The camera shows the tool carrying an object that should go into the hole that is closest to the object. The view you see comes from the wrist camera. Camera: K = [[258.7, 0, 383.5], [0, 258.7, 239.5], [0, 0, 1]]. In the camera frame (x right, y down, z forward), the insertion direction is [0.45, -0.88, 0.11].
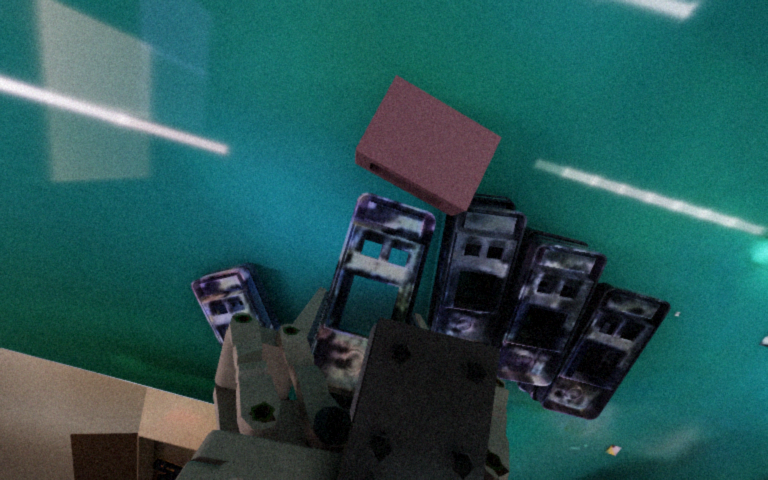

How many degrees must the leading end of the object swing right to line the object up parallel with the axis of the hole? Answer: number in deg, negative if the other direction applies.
11
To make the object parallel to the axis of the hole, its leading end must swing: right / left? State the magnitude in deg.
right, 11°
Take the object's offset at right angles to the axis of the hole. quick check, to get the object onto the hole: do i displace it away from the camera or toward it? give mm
toward the camera, 9.0 mm
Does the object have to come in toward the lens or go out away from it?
in
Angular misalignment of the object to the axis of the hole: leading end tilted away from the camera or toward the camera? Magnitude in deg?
away, 1°
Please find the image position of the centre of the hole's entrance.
(407, 186)
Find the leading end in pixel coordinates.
(398, 204)
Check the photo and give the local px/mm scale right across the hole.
1.5
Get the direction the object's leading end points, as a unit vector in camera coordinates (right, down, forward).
[0.27, -0.95, 0.12]
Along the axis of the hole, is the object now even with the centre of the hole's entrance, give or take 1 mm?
no
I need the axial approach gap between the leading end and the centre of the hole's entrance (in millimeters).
11.4 mm
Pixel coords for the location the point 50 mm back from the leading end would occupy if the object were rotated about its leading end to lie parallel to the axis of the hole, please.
(365, 268)
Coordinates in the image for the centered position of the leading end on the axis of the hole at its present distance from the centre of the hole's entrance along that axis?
(399, 201)
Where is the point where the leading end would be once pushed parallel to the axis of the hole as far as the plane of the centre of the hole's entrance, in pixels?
(405, 190)
